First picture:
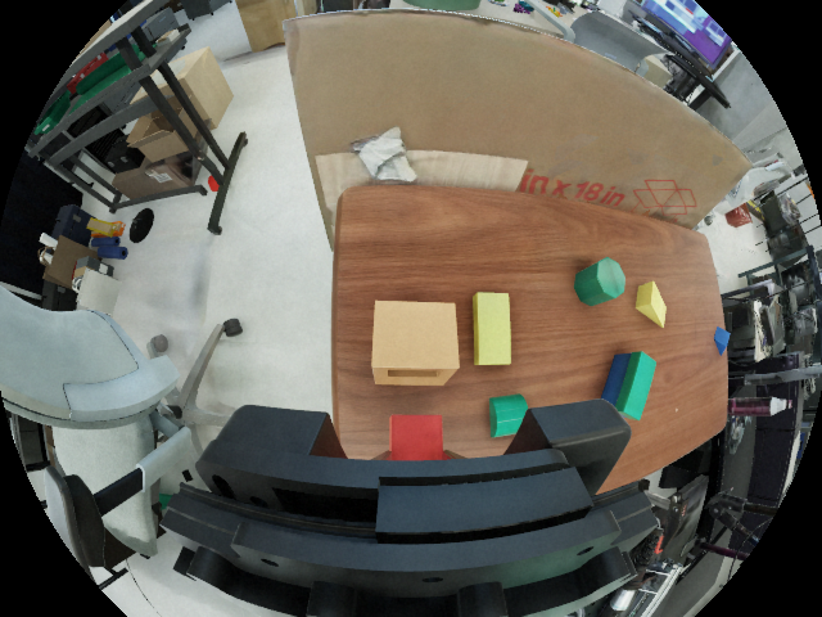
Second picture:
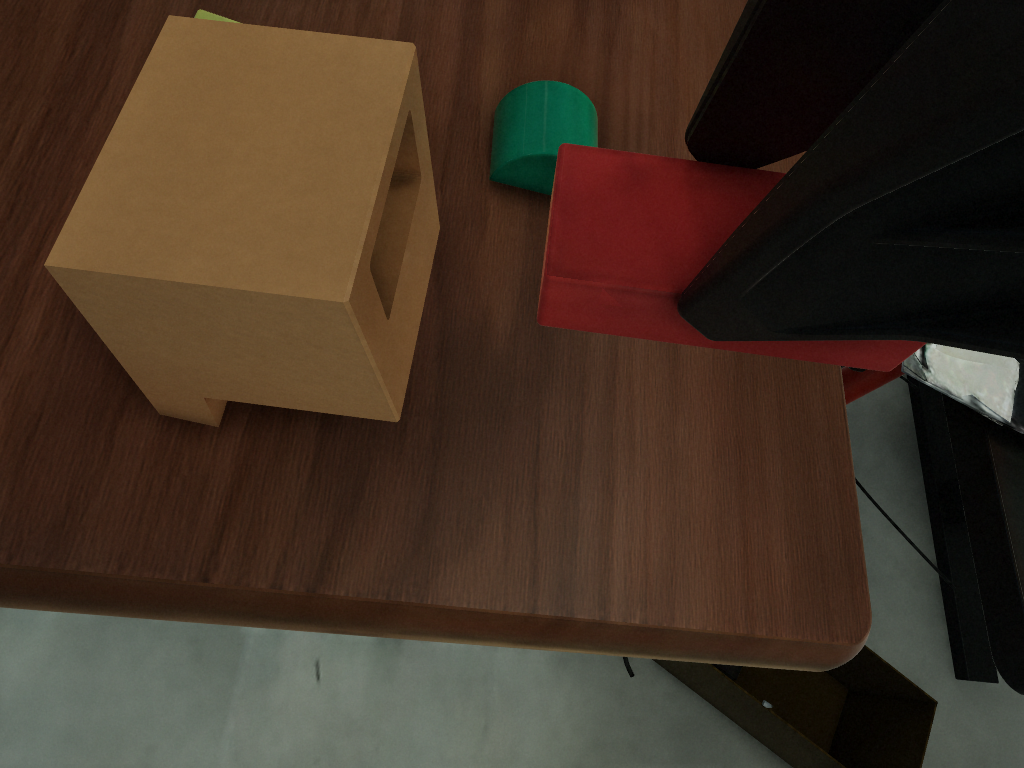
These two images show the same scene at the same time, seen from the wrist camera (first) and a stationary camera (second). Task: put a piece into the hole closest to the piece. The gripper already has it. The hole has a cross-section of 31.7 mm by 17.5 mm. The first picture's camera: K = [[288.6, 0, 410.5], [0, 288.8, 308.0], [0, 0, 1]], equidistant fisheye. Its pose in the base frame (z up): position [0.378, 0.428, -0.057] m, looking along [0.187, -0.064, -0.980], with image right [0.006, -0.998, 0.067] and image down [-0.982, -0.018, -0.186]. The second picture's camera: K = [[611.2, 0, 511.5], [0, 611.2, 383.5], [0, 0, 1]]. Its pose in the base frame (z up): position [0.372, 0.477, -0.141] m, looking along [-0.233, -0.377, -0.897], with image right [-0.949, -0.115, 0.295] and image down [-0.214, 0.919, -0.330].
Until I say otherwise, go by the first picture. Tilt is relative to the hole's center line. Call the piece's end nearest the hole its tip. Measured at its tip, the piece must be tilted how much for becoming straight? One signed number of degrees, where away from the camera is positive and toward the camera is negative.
+2°

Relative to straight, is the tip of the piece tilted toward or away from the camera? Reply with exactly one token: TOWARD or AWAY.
TOWARD

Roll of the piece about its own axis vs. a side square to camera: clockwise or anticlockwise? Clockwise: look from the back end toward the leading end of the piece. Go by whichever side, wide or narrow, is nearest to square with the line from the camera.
clockwise

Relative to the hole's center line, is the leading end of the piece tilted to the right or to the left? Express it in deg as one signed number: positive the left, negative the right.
0

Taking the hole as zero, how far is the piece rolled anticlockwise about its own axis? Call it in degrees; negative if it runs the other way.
-4

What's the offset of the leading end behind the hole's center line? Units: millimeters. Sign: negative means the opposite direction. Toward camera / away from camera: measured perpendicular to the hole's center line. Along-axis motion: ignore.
0.3

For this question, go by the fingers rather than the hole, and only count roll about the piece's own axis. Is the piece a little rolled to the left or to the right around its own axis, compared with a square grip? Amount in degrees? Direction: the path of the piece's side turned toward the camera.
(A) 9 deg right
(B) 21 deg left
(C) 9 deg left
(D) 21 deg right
A
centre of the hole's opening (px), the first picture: (414, 373)
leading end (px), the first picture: (415, 415)
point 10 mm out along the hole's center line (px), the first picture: (414, 390)
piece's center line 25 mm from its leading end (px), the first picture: (415, 457)
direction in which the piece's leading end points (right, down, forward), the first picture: [-0.01, -0.91, 0.42]
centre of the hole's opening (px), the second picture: (398, 216)
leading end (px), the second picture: (546, 233)
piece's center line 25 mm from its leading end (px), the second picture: (693, 252)
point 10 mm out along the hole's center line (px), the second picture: (457, 223)
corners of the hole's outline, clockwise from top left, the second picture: (410, 105), (421, 178), (388, 323), (368, 266)
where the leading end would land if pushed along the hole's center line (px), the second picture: (399, 215)
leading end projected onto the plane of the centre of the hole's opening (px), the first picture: (415, 373)

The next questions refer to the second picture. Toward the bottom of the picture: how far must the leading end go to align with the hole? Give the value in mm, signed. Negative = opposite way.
0.2
